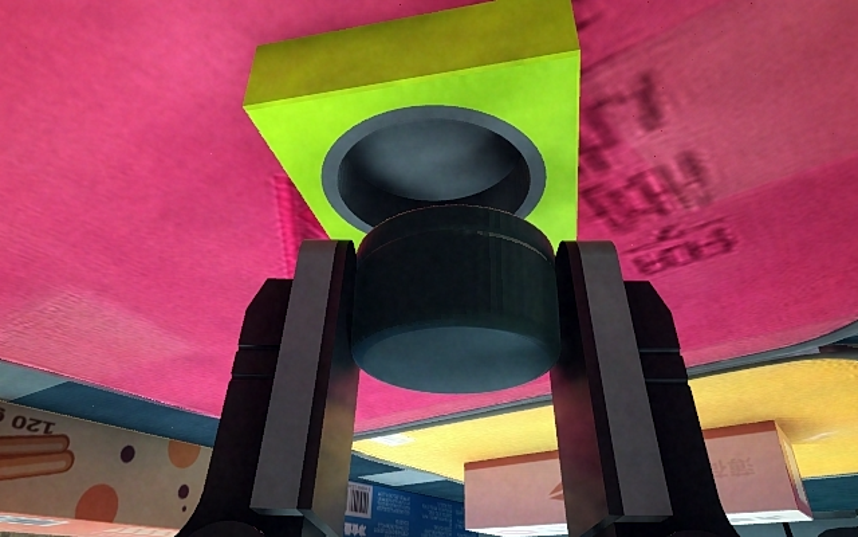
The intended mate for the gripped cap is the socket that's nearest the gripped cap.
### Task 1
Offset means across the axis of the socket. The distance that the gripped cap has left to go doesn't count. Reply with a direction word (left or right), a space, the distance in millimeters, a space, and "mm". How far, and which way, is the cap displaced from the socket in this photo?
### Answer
right 4 mm
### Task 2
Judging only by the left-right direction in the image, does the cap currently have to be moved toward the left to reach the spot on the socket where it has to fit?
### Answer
Yes
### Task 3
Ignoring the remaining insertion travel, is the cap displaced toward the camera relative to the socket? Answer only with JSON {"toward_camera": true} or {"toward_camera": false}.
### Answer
{"toward_camera": true}
